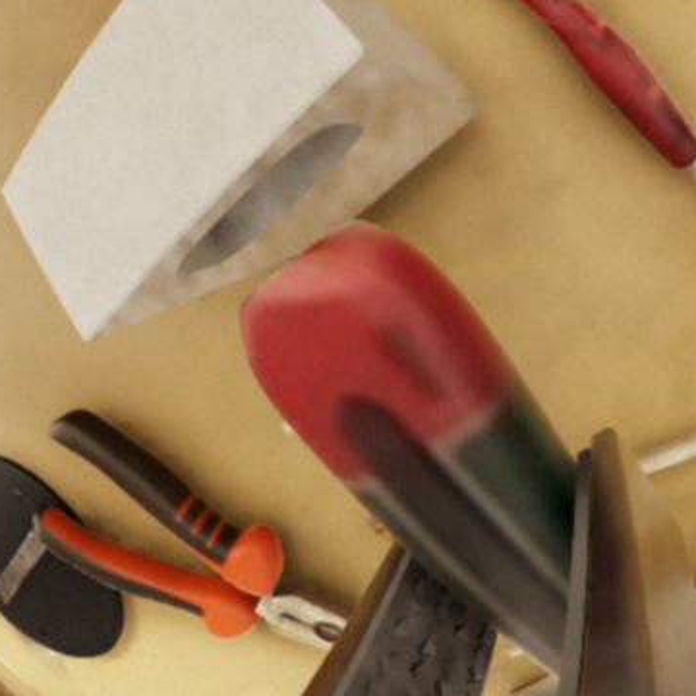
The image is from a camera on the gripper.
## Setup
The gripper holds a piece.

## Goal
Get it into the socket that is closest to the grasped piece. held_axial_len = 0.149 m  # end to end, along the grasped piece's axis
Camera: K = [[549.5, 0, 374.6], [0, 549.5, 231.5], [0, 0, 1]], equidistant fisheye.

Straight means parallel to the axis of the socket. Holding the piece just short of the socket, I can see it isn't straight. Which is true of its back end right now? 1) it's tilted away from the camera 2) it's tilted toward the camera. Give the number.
1

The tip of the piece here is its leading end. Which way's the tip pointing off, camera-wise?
Toward the camera.

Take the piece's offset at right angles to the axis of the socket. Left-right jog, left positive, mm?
-1.7 mm

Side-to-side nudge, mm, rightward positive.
1.7 mm

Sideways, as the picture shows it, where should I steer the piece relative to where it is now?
Further right

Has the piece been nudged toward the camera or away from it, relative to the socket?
Toward it

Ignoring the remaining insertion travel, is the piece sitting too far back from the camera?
No.

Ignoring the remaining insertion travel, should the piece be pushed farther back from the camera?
Yes.
